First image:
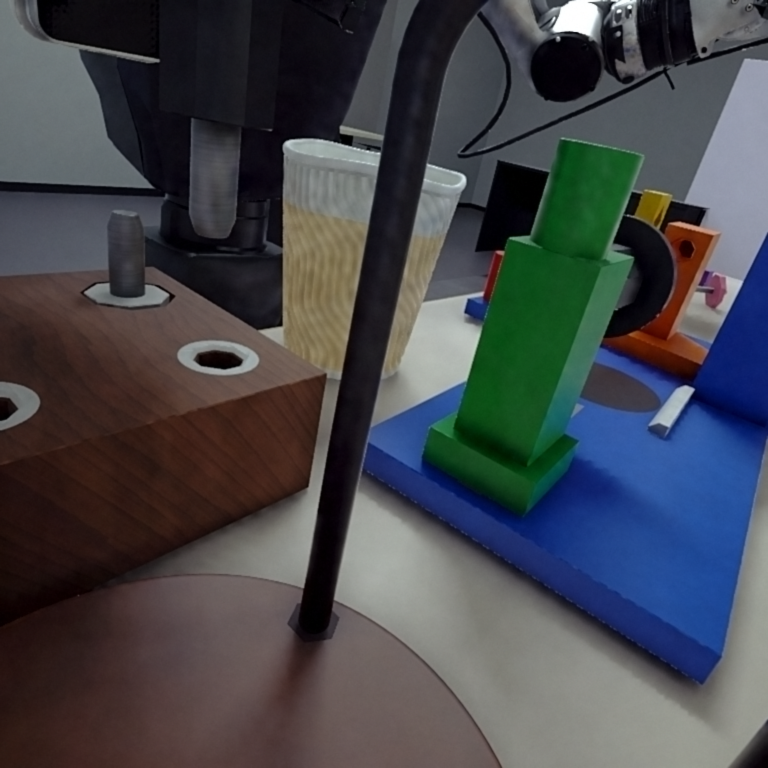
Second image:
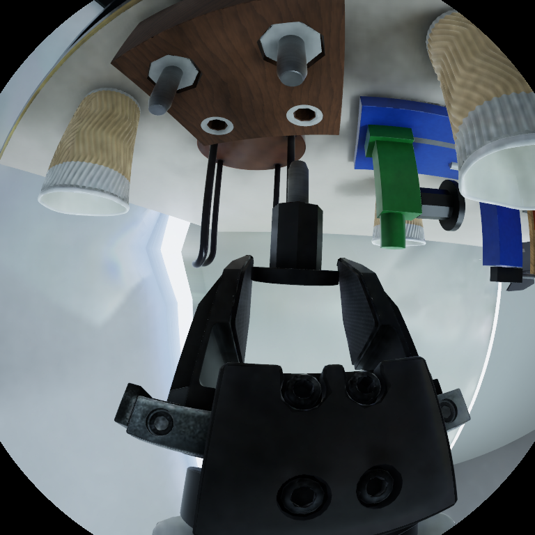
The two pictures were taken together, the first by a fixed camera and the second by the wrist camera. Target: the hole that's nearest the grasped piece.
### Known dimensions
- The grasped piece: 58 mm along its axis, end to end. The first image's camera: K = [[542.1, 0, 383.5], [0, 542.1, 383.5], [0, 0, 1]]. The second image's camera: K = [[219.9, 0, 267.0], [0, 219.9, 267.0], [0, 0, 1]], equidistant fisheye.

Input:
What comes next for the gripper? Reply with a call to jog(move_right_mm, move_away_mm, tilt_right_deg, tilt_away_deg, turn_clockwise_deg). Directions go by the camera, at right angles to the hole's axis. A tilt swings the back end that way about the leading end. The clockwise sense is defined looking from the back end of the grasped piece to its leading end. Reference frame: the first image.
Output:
jog(3.3, 1.2, 0, 0, 0)
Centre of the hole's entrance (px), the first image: (219, 356)
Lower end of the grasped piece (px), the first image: (211, 234)
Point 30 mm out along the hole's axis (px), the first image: (226, 240)
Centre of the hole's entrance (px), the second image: (304, 116)
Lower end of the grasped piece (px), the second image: (298, 163)
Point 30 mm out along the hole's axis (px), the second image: (305, 161)
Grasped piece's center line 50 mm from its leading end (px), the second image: (295, 264)
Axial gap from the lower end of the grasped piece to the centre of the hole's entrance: 31 mm
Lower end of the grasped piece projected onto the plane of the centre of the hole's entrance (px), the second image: (298, 115)
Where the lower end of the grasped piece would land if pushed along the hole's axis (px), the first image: (205, 357)
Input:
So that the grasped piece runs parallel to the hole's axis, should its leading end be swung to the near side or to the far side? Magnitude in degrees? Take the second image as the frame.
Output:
Near side, 1°
